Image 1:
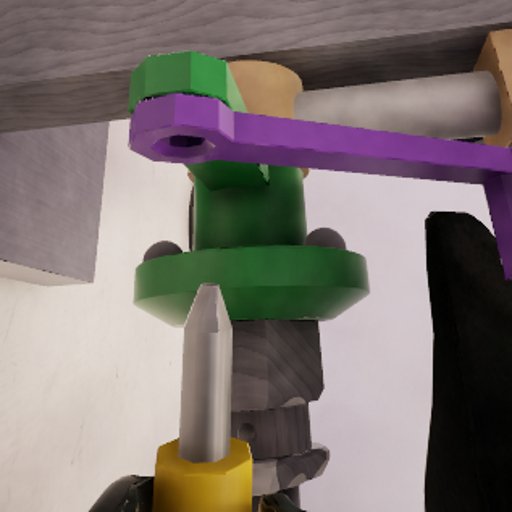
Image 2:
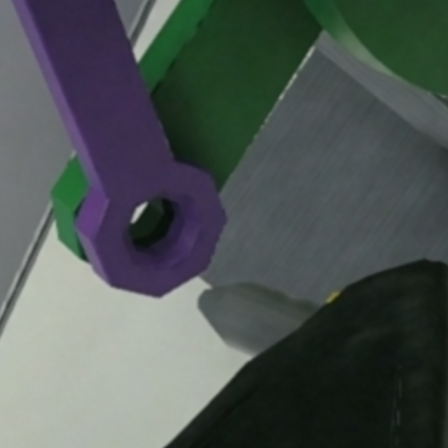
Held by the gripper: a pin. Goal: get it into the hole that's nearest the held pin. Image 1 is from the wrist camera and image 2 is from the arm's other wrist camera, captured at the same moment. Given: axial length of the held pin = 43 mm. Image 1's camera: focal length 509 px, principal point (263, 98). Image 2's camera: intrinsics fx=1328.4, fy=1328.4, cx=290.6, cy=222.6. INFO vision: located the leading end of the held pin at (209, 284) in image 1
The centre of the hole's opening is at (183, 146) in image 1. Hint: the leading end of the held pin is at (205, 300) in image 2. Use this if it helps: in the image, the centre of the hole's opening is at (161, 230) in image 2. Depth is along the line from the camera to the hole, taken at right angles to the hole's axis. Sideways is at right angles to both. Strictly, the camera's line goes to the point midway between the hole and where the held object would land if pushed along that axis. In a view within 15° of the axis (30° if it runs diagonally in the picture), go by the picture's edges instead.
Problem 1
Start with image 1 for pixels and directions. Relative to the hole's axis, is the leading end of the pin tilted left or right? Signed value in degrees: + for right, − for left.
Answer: 1

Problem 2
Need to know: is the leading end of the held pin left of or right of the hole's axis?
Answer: Right

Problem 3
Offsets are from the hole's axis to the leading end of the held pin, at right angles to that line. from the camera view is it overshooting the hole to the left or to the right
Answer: to the right

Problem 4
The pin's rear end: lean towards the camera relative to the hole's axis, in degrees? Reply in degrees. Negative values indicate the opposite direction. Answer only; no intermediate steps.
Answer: -12

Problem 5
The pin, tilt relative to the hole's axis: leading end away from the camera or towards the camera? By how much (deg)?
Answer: Towards, 12°

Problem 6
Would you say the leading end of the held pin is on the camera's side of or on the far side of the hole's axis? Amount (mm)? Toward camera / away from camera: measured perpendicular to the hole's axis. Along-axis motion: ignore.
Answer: Camera's side, 4.5 mm

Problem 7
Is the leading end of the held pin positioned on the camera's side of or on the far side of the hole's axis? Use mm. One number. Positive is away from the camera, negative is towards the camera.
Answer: -4.5
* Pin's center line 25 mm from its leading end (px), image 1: (203, 476)
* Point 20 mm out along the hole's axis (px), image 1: (179, 264)
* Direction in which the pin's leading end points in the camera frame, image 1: [0.01, -0.97, 0.25]
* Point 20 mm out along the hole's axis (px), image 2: (239, 287)
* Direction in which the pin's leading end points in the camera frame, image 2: [-0.67, -0.20, 0.72]
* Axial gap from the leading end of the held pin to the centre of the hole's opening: 23.5 mm
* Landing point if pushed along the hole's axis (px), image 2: (116, 230)
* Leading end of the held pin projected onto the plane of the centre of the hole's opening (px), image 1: (210, 137)
